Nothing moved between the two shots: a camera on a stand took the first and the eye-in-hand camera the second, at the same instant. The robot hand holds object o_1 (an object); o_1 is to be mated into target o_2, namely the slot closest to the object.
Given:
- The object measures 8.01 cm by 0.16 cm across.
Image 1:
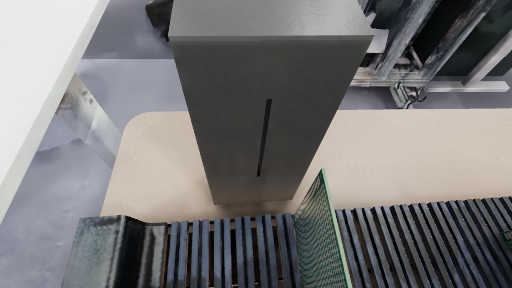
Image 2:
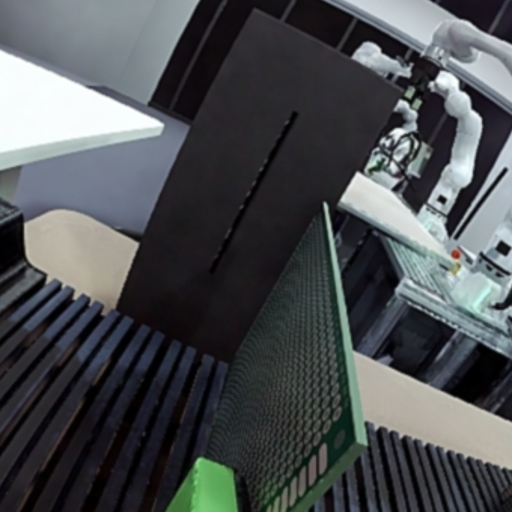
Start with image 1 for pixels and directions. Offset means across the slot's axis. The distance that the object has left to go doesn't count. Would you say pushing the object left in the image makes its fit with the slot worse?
No
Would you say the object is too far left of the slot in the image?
No
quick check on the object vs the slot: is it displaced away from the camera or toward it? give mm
away from the camera, 27.7 mm
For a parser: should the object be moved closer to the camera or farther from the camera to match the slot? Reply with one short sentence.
It should be moved closer to the camera.
